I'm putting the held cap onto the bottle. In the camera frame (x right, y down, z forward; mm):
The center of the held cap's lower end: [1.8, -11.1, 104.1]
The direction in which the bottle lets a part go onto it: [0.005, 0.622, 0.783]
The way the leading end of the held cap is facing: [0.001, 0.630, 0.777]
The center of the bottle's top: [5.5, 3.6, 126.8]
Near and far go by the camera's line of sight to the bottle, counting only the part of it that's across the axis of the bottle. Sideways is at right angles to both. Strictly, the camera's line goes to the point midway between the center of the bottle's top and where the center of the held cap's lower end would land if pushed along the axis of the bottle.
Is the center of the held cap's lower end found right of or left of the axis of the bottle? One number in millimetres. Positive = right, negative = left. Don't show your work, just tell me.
-3.5
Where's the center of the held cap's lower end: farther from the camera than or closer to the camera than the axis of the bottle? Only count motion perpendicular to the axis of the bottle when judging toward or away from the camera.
Closer
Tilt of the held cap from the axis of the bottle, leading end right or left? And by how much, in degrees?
0 degrees
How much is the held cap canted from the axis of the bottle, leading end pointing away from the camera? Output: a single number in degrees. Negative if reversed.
-1
